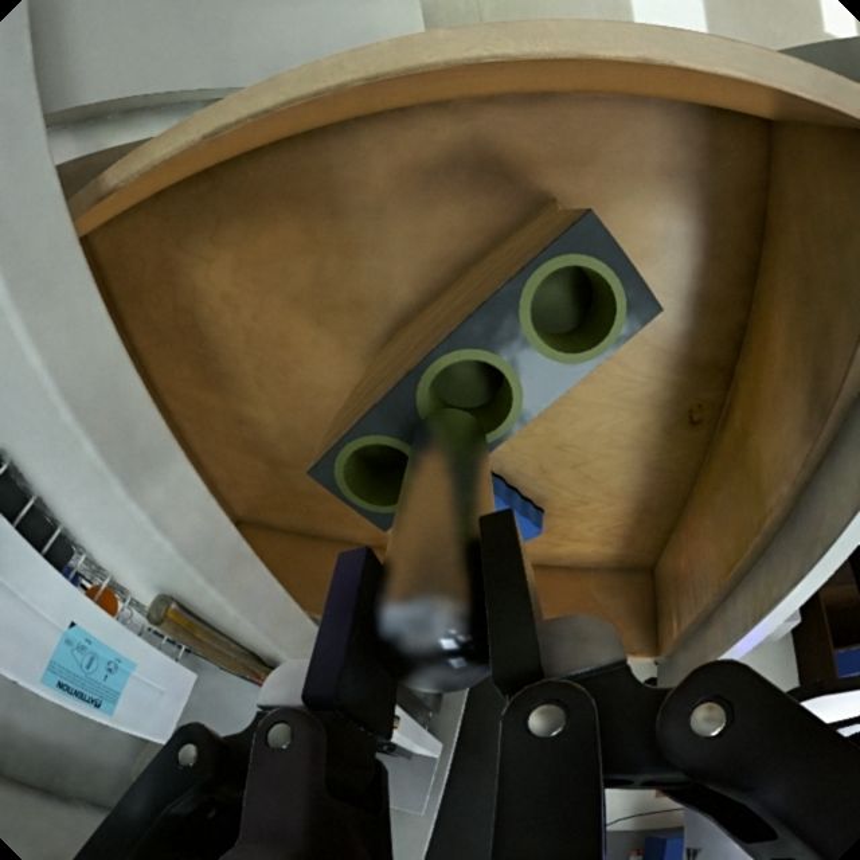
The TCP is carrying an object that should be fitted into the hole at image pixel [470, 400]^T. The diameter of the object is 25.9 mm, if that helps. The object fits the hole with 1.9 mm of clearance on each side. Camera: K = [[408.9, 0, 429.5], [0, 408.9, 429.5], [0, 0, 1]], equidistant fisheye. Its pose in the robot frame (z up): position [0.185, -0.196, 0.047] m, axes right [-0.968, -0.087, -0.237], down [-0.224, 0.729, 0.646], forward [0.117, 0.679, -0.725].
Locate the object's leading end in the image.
(450, 440)

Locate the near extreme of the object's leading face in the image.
(448, 406)

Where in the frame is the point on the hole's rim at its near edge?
(468, 359)

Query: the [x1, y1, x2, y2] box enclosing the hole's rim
[426, 359, 512, 437]

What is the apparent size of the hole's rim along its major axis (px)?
86

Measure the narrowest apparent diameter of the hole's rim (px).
78

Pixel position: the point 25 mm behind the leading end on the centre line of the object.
(448, 476)

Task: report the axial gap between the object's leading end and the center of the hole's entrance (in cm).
0.15

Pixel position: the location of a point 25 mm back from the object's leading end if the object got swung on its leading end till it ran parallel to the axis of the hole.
(450, 482)

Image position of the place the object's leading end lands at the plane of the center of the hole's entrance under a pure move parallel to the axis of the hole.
(450, 438)

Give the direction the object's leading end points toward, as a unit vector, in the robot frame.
[0.13, 0.31, -0.94]

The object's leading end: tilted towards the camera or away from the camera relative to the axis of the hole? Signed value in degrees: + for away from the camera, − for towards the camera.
5

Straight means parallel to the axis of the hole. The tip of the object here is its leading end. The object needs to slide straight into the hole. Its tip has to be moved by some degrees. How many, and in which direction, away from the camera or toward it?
5 degrees, toward the camera.

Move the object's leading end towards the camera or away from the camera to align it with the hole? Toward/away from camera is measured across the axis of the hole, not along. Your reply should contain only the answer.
towards

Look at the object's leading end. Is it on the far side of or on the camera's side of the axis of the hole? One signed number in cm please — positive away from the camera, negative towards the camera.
1.46

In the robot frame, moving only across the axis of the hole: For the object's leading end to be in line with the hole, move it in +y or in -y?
-y

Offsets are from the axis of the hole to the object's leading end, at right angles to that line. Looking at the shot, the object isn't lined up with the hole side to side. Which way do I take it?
Right

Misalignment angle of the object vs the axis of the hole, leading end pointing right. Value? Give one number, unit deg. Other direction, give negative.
1

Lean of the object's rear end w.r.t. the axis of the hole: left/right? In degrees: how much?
1° left
